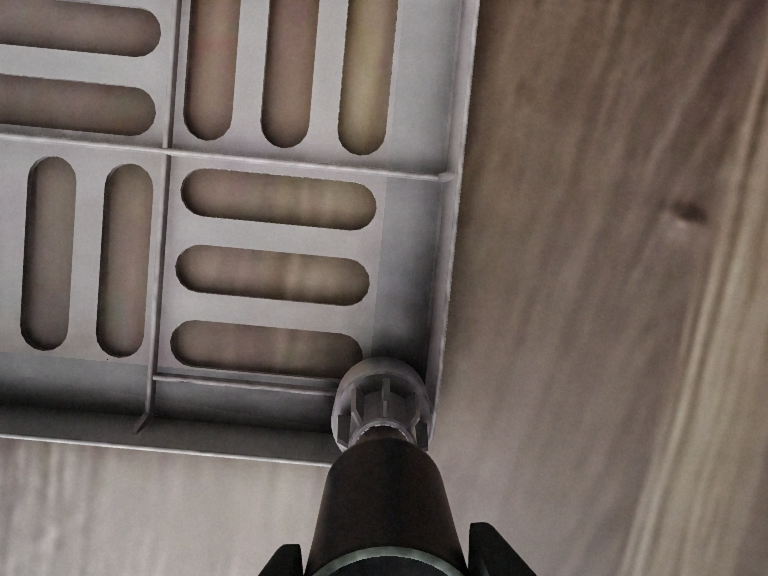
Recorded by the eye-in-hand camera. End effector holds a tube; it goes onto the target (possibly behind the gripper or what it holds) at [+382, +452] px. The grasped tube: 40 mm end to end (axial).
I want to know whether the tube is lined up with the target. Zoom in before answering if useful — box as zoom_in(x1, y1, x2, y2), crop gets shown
zoom_in(290, 346, 520, 576)
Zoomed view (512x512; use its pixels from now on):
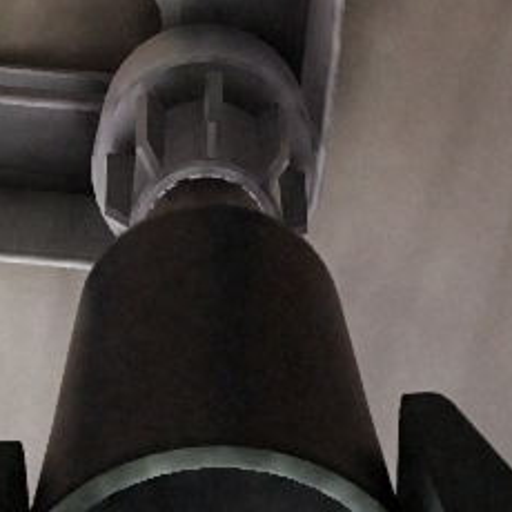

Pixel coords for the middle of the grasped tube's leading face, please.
(209, 316)

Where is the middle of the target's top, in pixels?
(204, 237)

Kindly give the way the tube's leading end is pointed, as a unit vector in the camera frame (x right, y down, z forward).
[-0.01, -0.22, 0.98]

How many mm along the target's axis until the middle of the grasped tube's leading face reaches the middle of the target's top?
8.2 mm

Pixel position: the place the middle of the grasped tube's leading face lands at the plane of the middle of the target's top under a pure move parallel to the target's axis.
(208, 283)

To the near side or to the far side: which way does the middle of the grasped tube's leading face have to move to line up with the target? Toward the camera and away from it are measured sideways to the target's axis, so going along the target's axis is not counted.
Near side

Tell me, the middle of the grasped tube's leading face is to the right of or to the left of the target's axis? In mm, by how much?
Right, 0.2 mm

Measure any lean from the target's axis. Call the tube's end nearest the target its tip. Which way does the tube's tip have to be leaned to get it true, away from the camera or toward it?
Away

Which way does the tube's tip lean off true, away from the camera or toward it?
Toward
